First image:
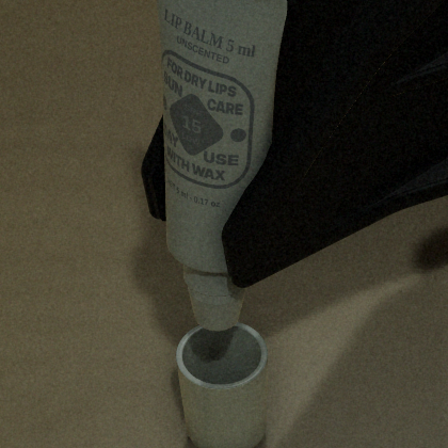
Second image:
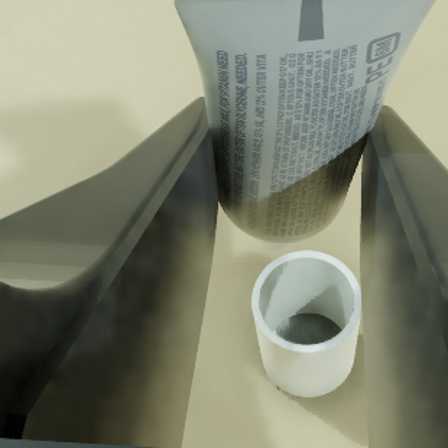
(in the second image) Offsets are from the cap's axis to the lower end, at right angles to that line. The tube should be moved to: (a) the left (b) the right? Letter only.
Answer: b
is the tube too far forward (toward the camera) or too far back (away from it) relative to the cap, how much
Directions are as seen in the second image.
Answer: too far back, 3.8 mm
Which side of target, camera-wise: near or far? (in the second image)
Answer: Far.
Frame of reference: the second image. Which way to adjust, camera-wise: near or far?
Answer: Near.
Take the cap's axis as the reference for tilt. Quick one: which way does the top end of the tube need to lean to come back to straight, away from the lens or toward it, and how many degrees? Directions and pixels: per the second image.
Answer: Away from the lens, 8°
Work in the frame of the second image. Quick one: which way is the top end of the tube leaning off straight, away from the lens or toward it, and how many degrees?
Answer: Toward the lens, 8°
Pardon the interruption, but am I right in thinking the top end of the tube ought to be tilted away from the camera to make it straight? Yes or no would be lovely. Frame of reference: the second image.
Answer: Yes
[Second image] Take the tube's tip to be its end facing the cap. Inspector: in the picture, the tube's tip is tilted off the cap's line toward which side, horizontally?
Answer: Left
